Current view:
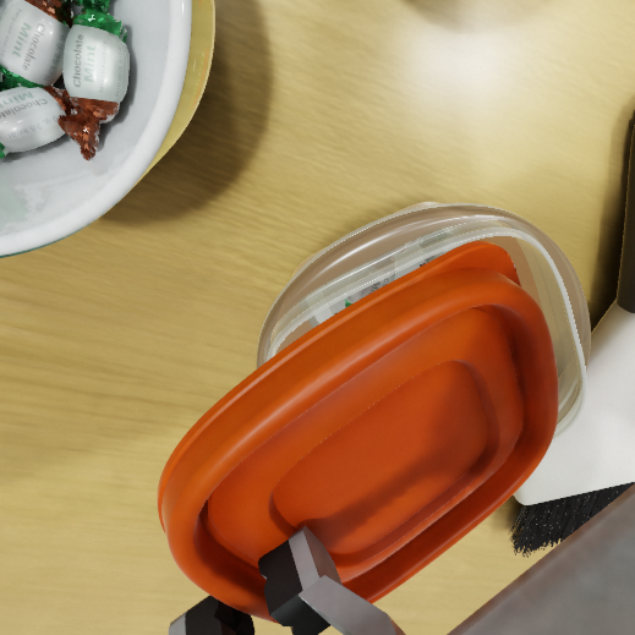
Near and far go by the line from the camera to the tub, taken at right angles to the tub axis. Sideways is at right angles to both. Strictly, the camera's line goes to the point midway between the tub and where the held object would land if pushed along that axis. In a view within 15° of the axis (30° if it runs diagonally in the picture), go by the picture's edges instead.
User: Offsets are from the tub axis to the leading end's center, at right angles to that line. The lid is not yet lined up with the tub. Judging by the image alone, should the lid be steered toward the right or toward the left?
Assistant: Toward the right

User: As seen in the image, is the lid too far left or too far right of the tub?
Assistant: Too far left

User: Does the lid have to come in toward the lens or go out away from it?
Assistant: out

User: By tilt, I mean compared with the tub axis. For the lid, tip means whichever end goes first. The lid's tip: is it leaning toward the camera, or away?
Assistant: toward

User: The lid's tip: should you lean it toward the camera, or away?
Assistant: away

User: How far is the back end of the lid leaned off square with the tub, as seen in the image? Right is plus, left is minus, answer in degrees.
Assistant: 16°
